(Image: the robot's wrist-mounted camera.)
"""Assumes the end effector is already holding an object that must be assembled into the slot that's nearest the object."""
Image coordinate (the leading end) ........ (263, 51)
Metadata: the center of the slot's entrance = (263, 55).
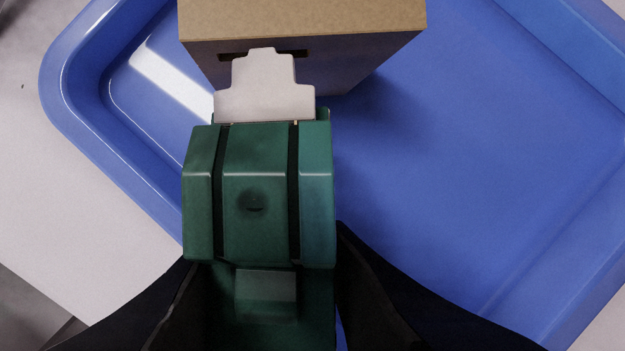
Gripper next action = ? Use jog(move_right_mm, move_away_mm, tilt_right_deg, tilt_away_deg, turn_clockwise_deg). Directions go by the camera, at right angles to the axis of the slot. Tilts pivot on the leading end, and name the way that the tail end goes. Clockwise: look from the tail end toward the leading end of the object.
jog(0.0, 14.2, 2, 1, 10)
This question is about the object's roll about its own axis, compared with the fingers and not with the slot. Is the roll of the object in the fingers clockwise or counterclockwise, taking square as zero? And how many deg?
Counterclockwise, 10 deg
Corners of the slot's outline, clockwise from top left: (215, 53), (311, 48), (307, 57), (219, 61)
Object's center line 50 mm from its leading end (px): (266, 202)
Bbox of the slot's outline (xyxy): [215, 48, 311, 61]
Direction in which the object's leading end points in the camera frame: [-0.02, -1.00, 0.04]
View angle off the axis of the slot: 71 deg
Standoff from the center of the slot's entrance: 0.003 m
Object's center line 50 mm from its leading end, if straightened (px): (271, 201)
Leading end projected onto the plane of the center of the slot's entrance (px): (263, 41)
